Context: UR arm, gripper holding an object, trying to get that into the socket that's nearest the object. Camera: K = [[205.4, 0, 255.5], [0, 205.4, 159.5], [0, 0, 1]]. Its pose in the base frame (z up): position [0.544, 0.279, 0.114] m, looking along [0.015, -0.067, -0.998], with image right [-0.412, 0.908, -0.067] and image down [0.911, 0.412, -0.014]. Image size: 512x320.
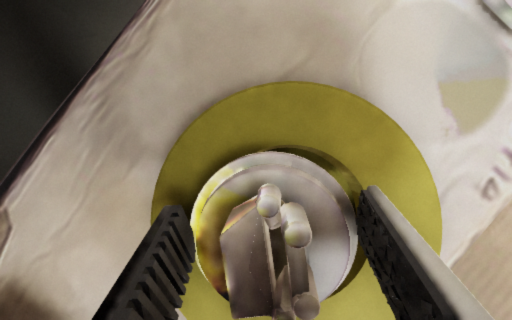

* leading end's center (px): (271, 231)
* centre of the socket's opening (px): (289, 224)
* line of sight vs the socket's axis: 17°
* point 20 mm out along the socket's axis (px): (295, 242)
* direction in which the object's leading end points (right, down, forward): [0.09, -0.10, 0.99]
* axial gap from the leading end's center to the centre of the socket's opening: 5.2 mm
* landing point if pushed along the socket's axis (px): (270, 227)
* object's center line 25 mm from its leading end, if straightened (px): (271, 258)

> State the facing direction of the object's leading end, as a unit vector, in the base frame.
[-0.11, -0.03, -0.99]

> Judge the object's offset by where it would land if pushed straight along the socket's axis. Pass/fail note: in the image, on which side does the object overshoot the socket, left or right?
Left

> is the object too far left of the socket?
yes

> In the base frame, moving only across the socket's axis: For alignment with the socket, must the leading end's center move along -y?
no

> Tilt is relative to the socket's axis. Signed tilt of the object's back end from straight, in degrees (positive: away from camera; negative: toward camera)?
+6°

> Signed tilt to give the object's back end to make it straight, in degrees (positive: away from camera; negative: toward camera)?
-6°

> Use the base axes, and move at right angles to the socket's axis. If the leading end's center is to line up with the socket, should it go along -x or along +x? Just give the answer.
-x

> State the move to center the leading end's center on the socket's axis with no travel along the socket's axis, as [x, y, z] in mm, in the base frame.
[-4.6, 7.1, 0.0]

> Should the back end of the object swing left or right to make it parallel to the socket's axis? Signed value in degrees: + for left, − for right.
-2

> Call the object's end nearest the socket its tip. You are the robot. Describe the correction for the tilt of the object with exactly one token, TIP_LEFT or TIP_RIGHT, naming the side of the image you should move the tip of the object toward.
TIP_LEFT
